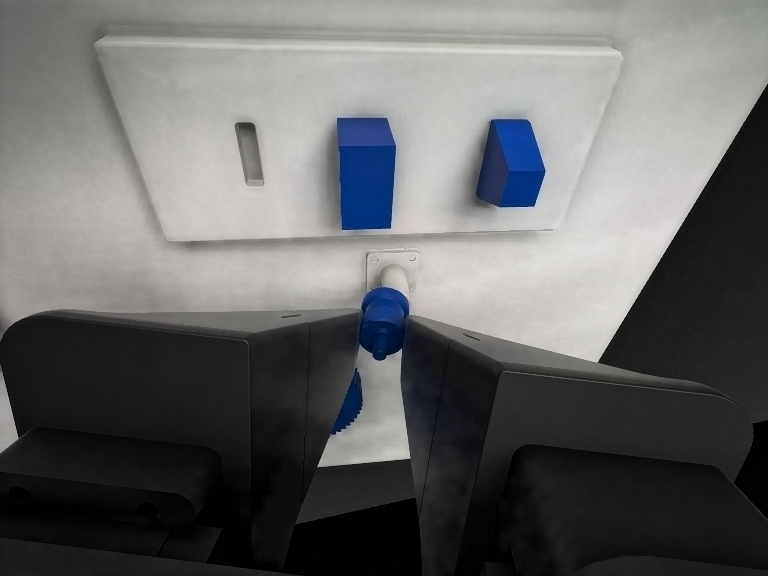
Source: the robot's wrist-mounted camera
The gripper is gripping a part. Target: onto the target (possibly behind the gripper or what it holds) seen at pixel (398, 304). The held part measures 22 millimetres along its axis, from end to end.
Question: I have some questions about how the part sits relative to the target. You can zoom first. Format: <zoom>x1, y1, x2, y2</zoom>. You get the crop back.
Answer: <zoom>310, 280, 450, 420</zoom>
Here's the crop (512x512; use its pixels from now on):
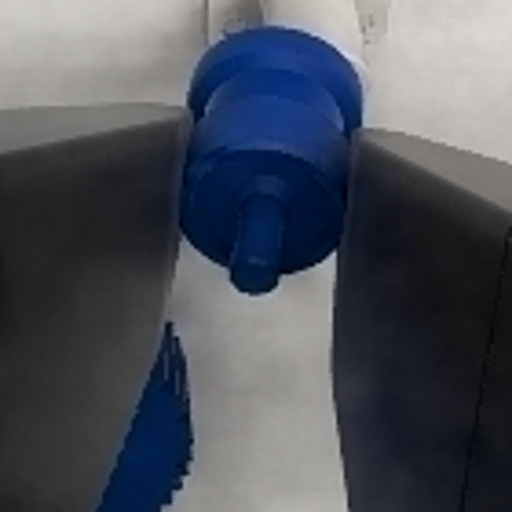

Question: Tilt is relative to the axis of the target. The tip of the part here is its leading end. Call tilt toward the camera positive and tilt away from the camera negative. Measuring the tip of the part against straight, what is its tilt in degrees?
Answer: -9.8°

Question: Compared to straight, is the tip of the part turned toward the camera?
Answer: No

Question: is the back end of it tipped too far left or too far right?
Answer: left

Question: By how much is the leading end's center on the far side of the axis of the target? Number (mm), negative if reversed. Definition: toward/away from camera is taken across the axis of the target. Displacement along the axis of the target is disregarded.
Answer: -5.2

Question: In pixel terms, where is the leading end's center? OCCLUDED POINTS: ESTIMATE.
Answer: (276, 95)

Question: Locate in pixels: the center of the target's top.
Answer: (324, 88)

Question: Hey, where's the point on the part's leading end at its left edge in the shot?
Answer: (191, 103)

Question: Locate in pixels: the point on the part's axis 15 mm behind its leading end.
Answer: (261, 217)

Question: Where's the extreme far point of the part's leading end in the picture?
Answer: (287, 164)

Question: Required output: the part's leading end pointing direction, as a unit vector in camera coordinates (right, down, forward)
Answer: [0.08, -0.56, 0.83]

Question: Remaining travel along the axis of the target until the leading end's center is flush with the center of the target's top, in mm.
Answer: 5.0 mm

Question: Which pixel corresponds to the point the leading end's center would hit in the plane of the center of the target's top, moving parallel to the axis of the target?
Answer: (269, 53)
